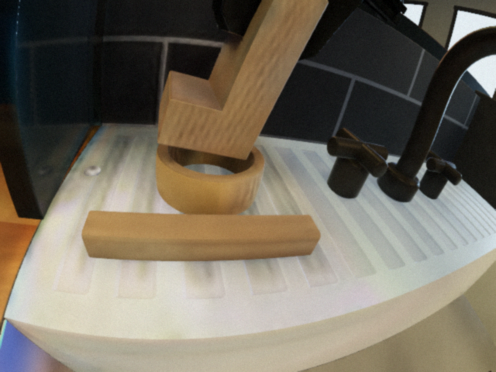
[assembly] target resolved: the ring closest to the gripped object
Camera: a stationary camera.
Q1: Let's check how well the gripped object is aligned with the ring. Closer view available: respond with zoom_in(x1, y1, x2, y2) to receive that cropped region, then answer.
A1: zoom_in(110, 0, 390, 280)
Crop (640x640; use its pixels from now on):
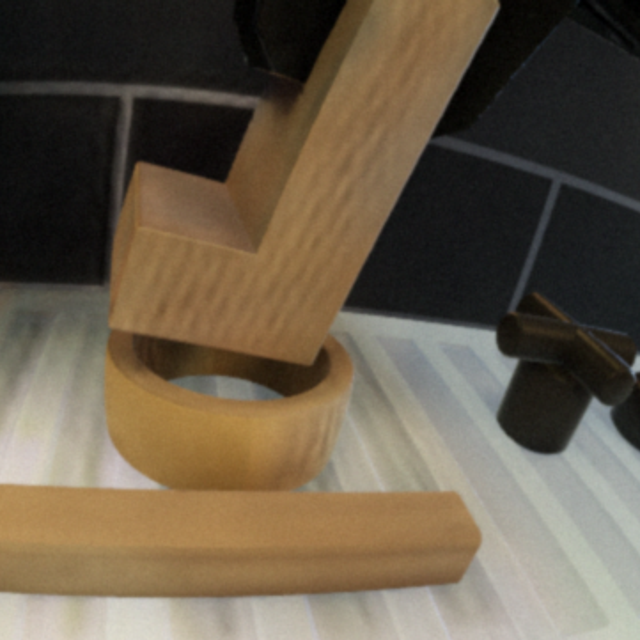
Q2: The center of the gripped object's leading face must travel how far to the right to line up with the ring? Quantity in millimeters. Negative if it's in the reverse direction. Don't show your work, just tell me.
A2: +5.6
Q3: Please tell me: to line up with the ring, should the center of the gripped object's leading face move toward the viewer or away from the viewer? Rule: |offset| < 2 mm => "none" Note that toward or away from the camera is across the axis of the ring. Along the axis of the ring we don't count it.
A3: none
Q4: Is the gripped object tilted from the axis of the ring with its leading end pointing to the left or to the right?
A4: Left
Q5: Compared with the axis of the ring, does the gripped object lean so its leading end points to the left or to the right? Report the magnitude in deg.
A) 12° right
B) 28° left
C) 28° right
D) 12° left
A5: D
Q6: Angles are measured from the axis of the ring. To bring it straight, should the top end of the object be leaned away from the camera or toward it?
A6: Lean it 4 degrees away from the camera.
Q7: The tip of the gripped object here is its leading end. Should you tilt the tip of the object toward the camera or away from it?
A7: toward
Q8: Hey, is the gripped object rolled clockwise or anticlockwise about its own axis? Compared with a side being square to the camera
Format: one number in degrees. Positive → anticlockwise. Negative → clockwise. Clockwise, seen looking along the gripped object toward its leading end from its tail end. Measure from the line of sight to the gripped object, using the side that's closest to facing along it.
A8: +16
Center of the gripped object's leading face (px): (203, 298)
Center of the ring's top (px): (232, 347)
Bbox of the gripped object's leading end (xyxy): [107, 241, 311, 368]
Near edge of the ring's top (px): (227, 418)
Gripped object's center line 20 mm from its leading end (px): (249, 180)
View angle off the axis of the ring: 63°
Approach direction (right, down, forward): [-0.20, 0.81, 0.55]
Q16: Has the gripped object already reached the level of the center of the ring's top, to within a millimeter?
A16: No
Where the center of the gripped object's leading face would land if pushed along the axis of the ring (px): (198, 339)
